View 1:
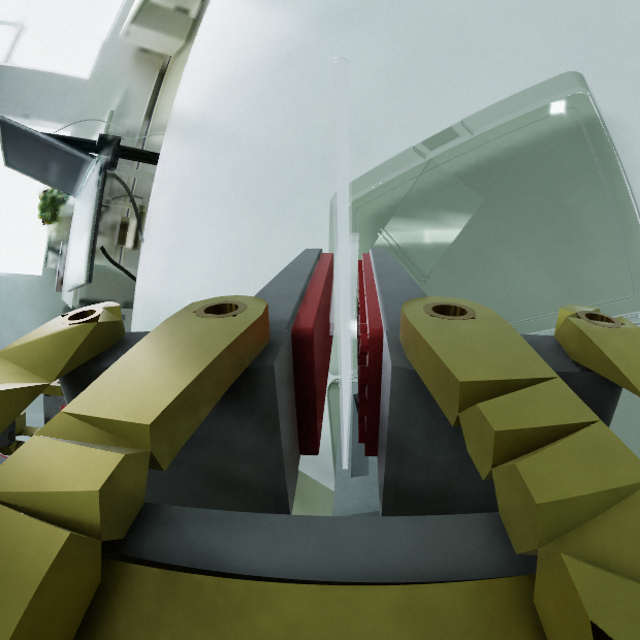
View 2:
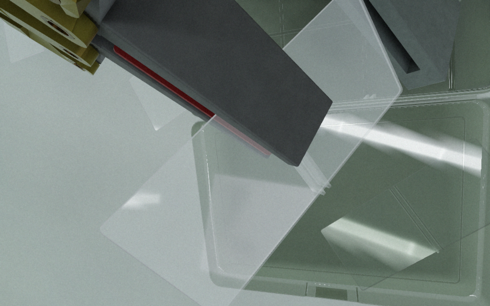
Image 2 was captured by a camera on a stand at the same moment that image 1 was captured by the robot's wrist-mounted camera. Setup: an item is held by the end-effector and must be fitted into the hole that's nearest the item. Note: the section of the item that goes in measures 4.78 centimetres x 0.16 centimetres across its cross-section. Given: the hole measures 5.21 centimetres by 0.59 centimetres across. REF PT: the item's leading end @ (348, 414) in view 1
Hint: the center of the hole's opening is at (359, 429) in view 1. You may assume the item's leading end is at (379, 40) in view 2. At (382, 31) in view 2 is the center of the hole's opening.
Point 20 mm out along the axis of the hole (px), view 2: (370, 69)
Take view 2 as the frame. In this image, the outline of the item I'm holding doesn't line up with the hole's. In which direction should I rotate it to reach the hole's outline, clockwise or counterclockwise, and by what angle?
Counterclockwise, 3°.
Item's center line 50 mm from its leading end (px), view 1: (345, 292)
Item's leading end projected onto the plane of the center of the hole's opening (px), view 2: (384, 23)
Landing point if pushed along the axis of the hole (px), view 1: (353, 434)
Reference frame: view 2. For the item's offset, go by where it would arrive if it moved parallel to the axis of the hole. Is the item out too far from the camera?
No
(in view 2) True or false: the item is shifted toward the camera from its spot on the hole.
True
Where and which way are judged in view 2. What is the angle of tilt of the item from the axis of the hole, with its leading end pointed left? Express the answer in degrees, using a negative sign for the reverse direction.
-19
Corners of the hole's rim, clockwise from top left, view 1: (353, 394), (366, 392), (369, 475), (350, 477)
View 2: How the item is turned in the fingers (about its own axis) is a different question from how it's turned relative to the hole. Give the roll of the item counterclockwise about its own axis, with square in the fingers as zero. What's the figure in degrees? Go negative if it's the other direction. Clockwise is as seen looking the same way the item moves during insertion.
-1
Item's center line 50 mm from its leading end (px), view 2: (298, 131)
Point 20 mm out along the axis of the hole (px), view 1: (348, 382)
